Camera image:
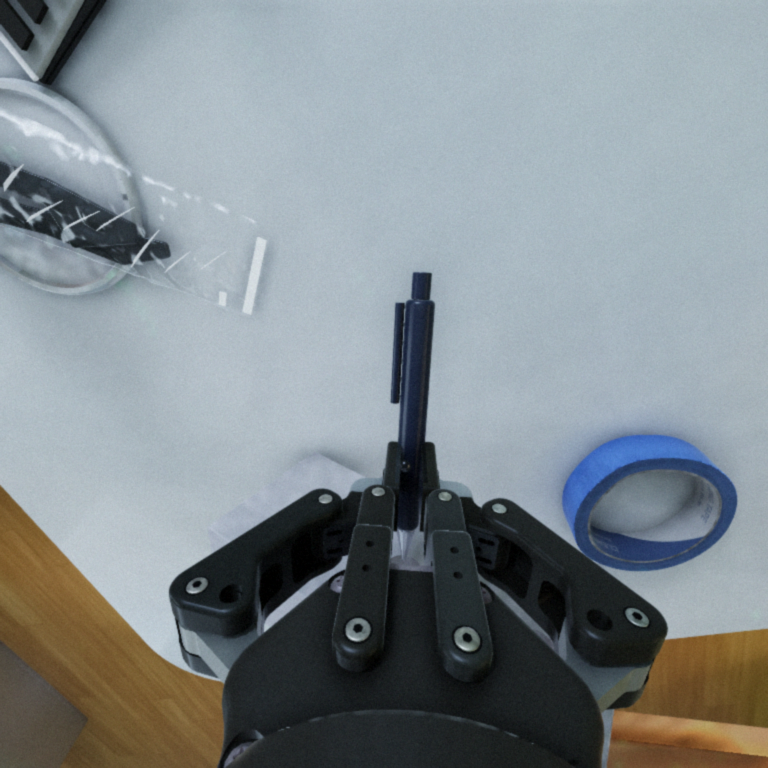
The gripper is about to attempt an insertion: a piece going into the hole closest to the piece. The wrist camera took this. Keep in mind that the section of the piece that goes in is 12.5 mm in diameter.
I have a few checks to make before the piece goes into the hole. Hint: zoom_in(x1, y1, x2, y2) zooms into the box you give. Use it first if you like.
zoom_in(340, 480, 480, 620)
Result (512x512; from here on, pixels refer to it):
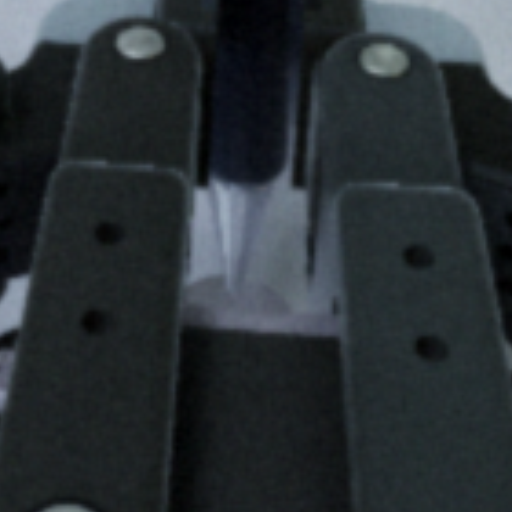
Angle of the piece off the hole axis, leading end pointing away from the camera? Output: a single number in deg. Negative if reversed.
-12
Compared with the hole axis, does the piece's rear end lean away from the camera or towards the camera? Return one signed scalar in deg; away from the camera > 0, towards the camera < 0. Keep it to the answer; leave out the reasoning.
12
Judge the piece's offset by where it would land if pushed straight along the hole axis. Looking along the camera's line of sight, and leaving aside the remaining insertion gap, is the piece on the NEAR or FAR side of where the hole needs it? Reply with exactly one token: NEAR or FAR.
FAR
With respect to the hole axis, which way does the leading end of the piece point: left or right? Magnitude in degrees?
right, 3°
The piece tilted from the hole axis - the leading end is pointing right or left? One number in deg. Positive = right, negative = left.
3
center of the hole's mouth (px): (233, 329)
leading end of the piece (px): (233, 290)
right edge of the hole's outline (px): (300, 341)
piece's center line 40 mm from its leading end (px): (250, 23)
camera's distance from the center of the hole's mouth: 22.4 cm
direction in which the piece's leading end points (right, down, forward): [-0.04, 0.97, 0.25]
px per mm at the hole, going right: 7.4
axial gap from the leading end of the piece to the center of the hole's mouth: 4.3 mm
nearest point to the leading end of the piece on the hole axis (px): (235, 307)
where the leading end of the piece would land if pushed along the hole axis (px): (230, 312)
